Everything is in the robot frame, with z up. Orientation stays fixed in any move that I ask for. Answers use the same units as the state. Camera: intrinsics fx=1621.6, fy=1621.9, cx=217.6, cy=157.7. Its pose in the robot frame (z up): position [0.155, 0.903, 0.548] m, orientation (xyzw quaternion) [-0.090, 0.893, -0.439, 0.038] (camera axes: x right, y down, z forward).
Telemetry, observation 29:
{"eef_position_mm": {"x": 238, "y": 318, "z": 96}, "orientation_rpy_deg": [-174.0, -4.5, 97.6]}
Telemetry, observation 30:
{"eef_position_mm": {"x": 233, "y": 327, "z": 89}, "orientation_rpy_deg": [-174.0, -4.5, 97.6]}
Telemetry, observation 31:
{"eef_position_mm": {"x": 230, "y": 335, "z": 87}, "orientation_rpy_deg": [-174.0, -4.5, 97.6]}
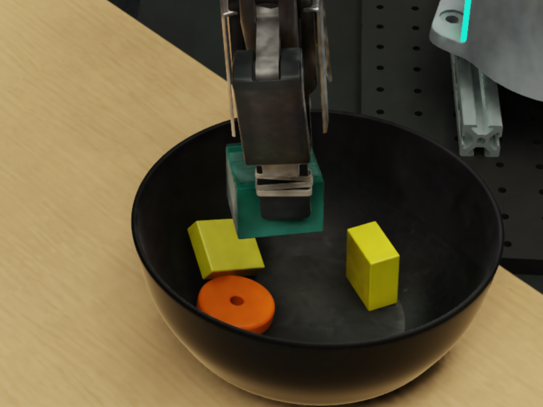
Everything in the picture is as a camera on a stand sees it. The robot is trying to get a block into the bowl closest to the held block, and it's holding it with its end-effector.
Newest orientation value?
[-174.0, -4.5, 97.6]
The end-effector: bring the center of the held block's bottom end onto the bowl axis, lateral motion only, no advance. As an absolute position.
{"x": 211, "y": 323, "z": 87}
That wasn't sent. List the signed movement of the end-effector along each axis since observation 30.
{"x": -3, "y": 8, "z": -2}
